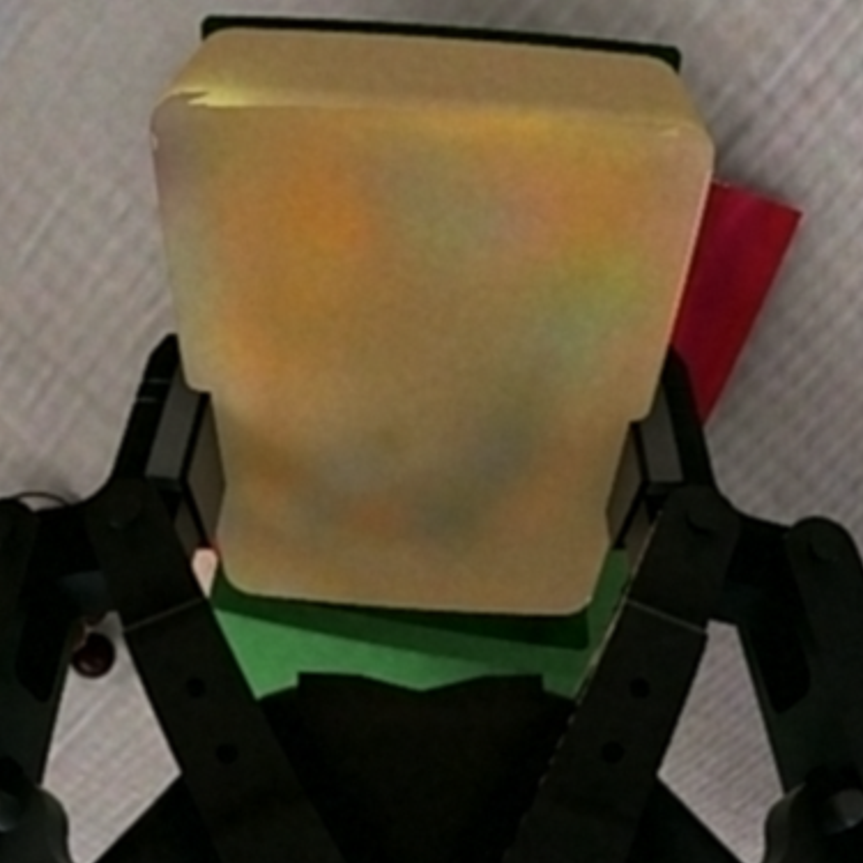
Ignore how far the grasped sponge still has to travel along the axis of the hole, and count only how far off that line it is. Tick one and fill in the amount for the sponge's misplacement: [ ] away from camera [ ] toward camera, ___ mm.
Toward camera, 14 mm

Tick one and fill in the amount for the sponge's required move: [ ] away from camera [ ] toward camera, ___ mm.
Away from camera, 14 mm

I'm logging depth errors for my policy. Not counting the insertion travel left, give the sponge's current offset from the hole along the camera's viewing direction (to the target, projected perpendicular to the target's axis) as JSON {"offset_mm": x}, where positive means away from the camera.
{"offset_mm": -14}

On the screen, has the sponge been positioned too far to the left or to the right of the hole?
It has been positioned too far to the left.

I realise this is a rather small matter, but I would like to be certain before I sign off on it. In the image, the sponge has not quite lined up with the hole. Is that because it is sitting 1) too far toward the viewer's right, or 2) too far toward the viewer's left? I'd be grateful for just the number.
2

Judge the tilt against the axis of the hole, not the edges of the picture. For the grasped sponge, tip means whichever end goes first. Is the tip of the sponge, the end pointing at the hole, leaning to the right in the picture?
Yes

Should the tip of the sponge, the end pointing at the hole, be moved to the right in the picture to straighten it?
No
